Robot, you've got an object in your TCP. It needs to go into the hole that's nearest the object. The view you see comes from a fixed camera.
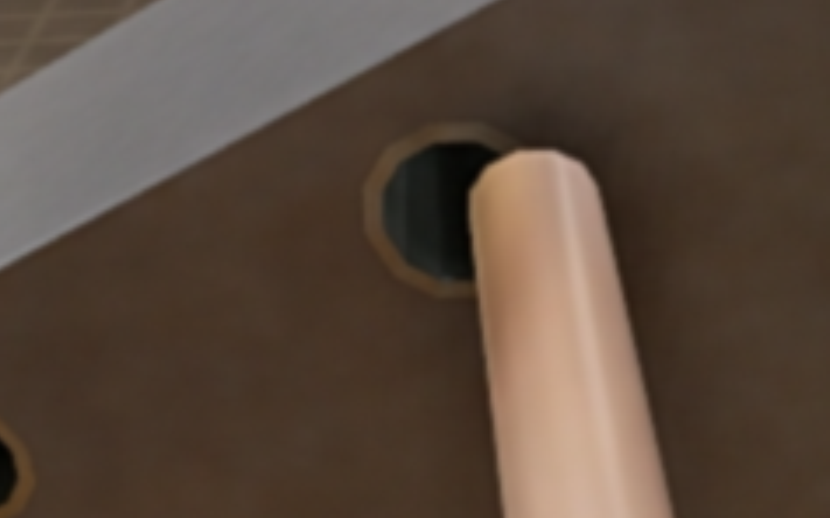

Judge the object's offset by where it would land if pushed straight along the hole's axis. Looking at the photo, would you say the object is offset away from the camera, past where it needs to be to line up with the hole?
No

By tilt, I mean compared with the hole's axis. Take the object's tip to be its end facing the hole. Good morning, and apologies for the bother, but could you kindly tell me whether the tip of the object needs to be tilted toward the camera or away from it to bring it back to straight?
Away

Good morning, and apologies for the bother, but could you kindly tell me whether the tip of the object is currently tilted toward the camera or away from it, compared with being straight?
Toward

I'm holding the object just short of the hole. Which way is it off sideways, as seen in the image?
Right.

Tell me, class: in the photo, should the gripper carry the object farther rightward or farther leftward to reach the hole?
It should carry it farther leftward.

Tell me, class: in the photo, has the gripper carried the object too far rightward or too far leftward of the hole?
It has carried it too far rightward.
